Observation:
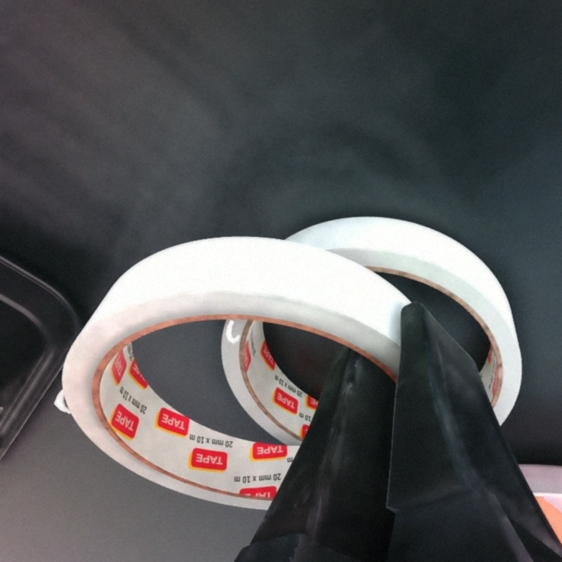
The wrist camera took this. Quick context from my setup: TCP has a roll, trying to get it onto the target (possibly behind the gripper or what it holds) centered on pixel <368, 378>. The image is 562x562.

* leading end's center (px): (275, 371)
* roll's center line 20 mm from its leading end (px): (259, 435)
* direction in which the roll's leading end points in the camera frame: [0.01, -0.65, 0.76]
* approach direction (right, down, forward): [0.08, -0.55, 0.83]
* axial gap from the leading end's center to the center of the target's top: 9.3 mm
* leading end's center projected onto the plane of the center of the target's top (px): (284, 349)
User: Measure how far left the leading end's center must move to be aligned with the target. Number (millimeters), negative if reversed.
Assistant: -26.6
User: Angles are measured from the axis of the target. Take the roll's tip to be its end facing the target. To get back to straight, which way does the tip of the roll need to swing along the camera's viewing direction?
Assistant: Away from the camera
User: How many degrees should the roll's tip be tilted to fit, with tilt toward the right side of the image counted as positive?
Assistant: 6°
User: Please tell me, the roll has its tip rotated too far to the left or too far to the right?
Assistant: Too far to the left.
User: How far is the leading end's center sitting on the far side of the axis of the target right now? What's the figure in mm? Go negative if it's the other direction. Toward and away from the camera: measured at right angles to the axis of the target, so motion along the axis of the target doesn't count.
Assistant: -2.8
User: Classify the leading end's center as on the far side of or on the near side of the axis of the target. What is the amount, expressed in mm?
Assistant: near side, 2.8 mm
